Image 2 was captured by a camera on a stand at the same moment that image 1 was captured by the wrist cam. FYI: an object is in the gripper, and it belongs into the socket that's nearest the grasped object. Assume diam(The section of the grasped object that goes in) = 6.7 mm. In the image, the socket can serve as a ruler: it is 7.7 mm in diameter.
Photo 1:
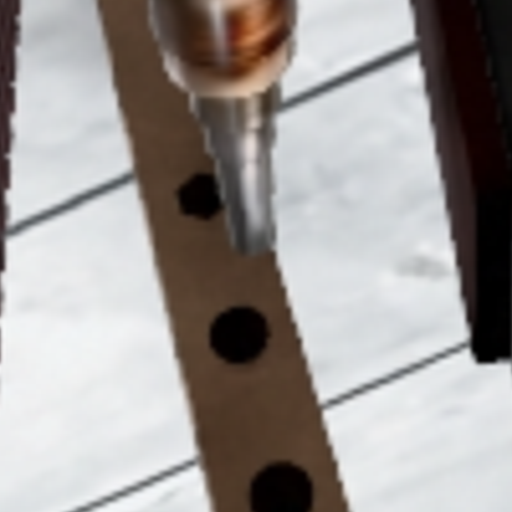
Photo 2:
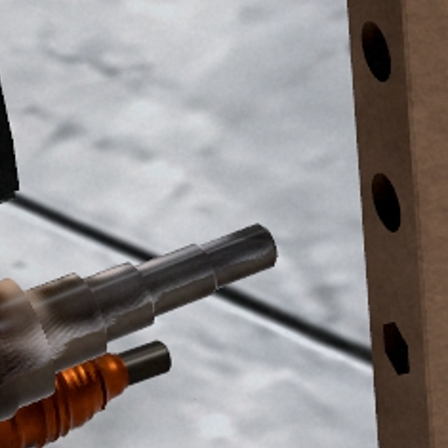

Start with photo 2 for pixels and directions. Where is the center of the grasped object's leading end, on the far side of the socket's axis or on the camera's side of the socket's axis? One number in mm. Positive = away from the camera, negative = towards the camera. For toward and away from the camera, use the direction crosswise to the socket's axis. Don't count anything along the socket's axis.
4.8
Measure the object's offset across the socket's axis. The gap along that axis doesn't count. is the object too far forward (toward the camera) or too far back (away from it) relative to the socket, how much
too far back, 4.8 mm
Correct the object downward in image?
No
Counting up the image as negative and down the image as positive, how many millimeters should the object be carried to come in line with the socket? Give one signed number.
-0.8 mm
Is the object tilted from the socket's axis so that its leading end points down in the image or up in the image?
Up
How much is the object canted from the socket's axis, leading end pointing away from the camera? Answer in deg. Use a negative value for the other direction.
-4
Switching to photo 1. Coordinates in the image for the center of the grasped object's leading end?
(253, 239)
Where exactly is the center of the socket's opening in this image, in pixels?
(239, 334)
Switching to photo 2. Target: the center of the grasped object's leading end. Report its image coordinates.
(269, 243)
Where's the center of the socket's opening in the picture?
(386, 202)
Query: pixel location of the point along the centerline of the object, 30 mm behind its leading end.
(47, 329)
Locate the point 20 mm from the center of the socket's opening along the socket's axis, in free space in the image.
(240, 245)
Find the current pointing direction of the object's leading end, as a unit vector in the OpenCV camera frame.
[0.87, -0.34, 0.37]
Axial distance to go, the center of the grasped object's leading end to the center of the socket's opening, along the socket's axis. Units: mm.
14.4 mm
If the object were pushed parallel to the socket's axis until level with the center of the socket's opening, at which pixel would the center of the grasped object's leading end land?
(373, 212)
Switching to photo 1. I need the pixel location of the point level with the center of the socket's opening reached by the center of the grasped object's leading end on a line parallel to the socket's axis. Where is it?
(262, 304)
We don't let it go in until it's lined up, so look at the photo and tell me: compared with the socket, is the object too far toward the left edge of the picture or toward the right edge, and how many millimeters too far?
Toward the right edge, 3.4 mm
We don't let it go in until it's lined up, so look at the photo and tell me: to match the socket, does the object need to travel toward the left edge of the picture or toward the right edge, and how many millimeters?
Toward the left edge, 3.4 mm
